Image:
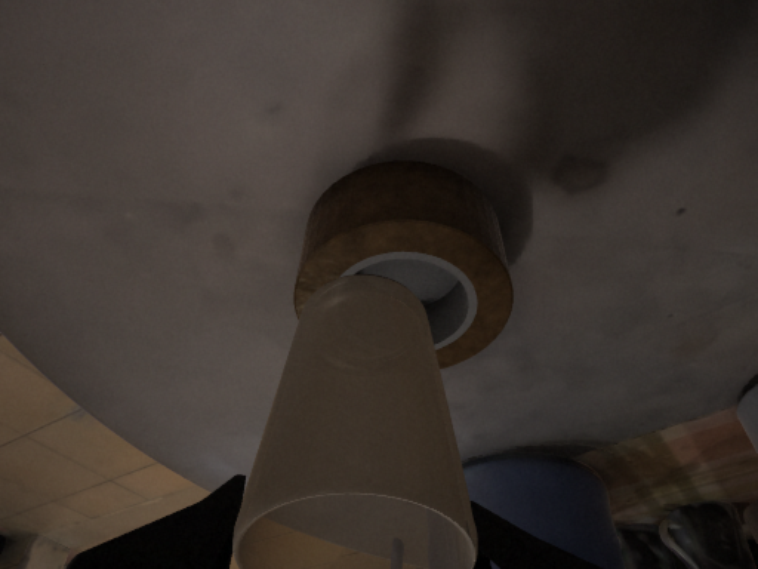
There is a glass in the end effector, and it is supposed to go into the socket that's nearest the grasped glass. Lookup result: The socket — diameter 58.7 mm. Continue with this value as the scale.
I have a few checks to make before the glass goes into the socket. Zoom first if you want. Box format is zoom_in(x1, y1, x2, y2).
zoom_in(100, 99, 570, 569)
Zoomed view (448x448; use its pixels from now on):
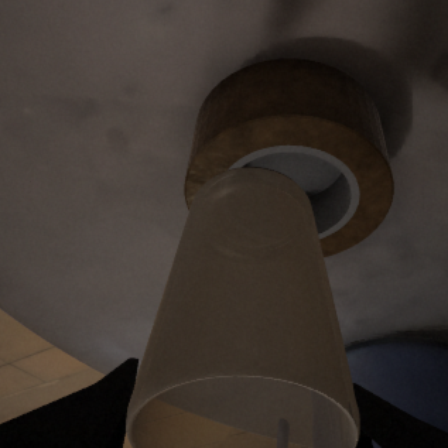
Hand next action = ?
Swing the glass's tail end 7° further from the camera, pivoting on its leading end. Shift the glass 16.6 mm to the right and 5.2 mm further from the camera. Then slide it straight in.
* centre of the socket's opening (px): (288, 199)
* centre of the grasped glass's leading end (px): (251, 212)
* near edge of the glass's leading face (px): (251, 164)
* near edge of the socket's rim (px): (290, 152)
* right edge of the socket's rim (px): (351, 200)
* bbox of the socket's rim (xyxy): [225, 152, 350, 239]
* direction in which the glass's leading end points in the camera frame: [0.00, -0.60, 0.80]
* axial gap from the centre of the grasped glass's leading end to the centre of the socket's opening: 13.7 mm
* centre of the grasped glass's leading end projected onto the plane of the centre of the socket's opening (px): (252, 190)
